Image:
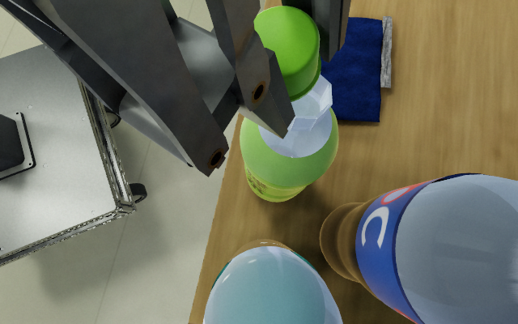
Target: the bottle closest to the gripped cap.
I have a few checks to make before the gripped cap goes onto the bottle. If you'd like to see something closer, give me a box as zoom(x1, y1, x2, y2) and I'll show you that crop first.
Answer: zoom(200, 0, 370, 170)
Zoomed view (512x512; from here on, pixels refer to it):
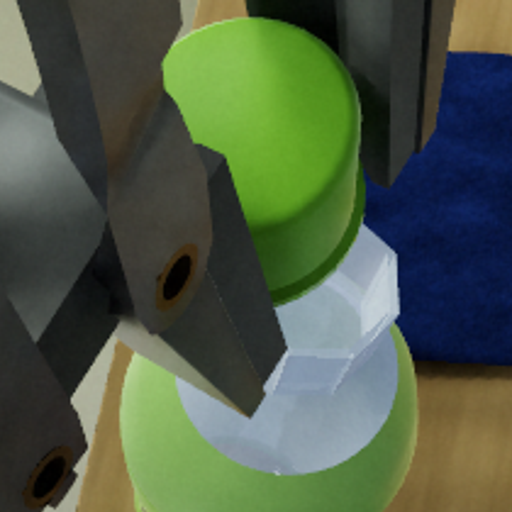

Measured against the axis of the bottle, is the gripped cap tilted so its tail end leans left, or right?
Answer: left

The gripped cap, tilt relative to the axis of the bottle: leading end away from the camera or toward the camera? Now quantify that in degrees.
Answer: 7° away

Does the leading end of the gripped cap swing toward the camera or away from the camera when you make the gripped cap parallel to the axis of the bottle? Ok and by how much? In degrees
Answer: 7° toward

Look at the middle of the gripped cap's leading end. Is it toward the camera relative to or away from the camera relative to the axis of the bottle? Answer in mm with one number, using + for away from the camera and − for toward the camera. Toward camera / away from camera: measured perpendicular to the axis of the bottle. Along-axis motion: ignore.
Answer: 4.5

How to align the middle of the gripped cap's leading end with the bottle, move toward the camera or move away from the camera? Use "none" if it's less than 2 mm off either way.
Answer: toward
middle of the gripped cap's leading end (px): [251, 203]
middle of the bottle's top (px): [318, 281]
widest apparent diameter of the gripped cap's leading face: 225 px
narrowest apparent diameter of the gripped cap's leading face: 206 px
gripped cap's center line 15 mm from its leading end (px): [243, 152]
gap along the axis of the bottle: 9.8 mm
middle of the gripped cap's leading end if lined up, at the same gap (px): [329, 251]
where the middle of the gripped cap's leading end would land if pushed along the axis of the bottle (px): [246, 236]
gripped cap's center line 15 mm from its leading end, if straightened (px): [262, 142]
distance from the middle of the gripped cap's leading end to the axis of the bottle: 13.7 mm
